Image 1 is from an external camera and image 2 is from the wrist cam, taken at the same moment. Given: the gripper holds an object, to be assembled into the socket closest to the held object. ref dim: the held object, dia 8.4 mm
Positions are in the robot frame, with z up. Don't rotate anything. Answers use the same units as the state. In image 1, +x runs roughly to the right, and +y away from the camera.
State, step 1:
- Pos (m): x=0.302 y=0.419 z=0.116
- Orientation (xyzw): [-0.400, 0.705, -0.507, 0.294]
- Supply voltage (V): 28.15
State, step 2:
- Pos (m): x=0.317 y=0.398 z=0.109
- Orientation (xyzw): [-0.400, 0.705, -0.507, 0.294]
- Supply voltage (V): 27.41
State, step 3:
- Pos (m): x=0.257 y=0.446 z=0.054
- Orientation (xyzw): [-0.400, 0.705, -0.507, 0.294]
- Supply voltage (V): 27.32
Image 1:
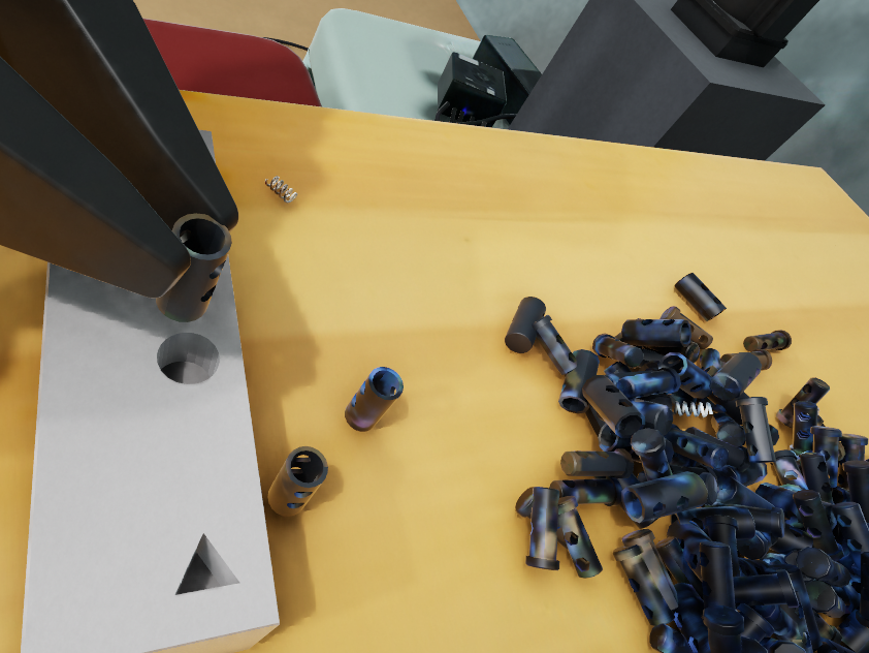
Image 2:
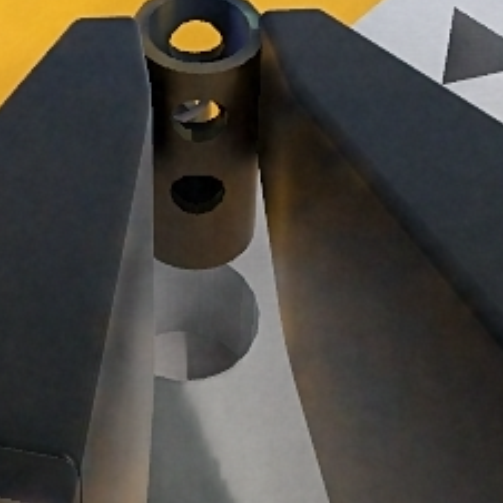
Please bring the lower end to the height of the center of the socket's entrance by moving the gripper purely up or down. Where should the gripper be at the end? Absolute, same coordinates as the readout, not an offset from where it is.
x=0.257 y=0.446 z=0.039
